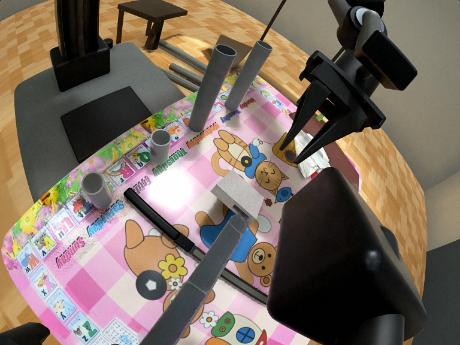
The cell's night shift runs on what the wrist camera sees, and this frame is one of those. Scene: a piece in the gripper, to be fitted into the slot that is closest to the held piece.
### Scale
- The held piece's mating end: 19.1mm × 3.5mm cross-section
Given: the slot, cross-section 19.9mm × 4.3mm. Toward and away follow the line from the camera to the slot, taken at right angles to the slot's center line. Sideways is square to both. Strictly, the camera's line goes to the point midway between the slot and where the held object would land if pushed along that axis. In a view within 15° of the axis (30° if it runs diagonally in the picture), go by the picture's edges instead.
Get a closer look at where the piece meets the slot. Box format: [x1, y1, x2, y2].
[190, 160, 290, 260]
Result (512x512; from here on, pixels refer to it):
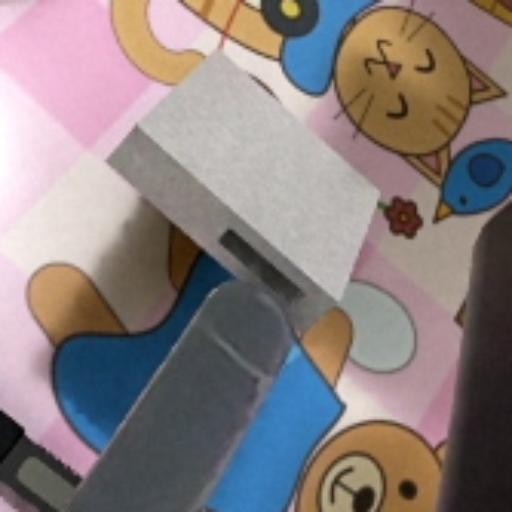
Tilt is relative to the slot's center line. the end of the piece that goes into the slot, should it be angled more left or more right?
left
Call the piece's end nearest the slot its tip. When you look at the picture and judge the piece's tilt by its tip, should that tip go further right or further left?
The tip should go further left.
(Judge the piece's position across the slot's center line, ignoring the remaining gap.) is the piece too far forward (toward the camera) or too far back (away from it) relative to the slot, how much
too far back, 5.8 mm
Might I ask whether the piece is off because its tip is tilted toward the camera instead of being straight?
Yes
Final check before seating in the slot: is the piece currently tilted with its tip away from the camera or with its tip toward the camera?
It is tilted with its tip 14° toward the camera.
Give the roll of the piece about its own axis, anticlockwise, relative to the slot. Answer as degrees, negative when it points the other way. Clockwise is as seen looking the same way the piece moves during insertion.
-2
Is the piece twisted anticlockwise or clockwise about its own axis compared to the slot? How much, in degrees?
2° clockwise
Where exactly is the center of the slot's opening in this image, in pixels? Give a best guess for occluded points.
x=261, y=267
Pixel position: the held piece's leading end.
x=265, y=299
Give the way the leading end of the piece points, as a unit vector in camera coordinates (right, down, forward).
[0.42, -0.47, 0.78]
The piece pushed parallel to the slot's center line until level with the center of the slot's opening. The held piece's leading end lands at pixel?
x=265, y=298
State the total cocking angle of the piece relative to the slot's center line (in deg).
14
